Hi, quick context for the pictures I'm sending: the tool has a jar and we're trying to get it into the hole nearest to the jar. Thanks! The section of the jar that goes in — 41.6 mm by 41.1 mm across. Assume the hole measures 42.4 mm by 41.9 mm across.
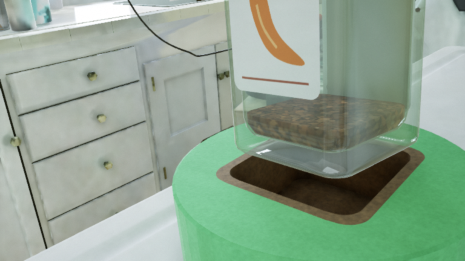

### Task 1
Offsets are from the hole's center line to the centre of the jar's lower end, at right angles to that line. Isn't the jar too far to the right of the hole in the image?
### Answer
Yes
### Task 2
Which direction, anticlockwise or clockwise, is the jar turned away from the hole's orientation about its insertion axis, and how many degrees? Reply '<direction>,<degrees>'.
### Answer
clockwise,8
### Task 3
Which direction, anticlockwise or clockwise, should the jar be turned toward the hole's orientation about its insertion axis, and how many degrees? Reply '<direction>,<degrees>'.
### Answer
anticlockwise,8
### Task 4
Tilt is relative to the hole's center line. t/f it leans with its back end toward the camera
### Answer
false
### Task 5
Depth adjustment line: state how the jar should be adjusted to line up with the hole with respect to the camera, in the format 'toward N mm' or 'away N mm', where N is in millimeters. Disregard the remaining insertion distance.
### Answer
toward 1 mm
